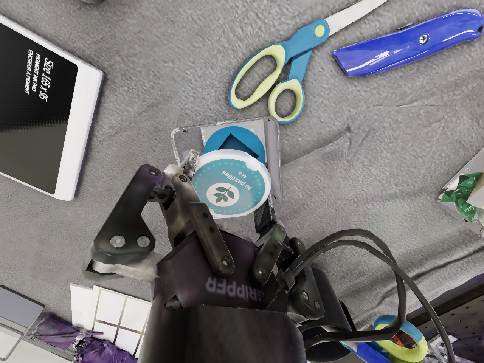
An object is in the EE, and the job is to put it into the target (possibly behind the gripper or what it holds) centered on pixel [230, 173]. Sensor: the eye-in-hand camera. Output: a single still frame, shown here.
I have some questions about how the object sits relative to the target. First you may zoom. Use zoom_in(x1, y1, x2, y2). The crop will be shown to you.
zoom_in(140, 60, 330, 250)
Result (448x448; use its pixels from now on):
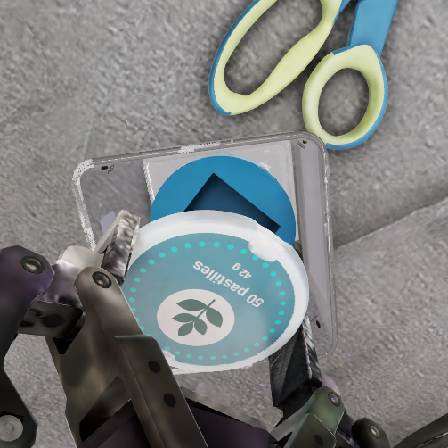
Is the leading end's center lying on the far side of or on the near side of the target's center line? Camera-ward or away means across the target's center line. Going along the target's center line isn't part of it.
far side
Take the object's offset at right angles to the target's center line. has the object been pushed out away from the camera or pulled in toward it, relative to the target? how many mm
pushed out away from the camera, 5.2 mm
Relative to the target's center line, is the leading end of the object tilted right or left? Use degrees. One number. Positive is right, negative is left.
-7
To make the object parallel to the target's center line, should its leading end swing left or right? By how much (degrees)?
right, 7°
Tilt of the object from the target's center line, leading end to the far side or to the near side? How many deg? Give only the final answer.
near side, 14°
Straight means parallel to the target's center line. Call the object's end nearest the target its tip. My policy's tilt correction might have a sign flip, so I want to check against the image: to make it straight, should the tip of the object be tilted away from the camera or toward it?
The tip should be tilted away from the camera.
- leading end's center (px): (208, 297)
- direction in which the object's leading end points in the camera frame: [-0.03, -0.63, 0.78]
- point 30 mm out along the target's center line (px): (206, 298)
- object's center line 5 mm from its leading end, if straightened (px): (206, 303)
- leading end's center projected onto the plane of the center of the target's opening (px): (212, 279)
